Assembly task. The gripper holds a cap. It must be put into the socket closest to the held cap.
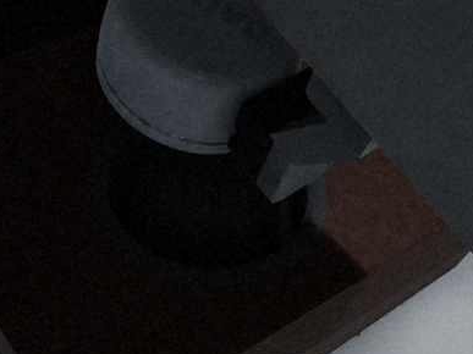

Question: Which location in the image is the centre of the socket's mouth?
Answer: [209, 184]
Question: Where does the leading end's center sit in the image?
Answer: [192, 76]
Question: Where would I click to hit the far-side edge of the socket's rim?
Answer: [214, 113]
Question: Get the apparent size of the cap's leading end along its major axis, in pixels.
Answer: 194 px
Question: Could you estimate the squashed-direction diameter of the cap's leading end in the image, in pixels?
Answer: 141 px
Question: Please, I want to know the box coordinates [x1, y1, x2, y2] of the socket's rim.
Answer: [107, 112, 307, 267]
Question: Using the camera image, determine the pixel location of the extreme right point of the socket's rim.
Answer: [307, 194]
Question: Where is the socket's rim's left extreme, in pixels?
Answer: [108, 175]
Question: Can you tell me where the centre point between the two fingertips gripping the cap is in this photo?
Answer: [197, 71]
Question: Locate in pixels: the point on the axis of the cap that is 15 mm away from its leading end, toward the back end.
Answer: [209, 25]
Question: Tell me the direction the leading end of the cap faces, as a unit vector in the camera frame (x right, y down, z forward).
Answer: [-0.31, 0.43, 0.85]
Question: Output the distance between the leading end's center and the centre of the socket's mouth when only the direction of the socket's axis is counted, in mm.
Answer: 21.8 mm
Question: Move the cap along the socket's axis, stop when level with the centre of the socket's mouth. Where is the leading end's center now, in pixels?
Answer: [188, 147]
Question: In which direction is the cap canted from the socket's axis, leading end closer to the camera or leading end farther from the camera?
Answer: farther
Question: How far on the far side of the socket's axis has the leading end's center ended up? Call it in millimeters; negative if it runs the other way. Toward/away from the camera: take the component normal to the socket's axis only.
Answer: +10.7
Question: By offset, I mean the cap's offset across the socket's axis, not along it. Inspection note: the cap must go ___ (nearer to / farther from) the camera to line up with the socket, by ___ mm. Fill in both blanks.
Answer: Nearer to, 10.7 mm
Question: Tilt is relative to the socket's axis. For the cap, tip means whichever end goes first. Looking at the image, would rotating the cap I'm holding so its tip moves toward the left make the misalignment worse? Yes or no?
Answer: Yes
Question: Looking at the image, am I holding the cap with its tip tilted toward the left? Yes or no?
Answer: Yes
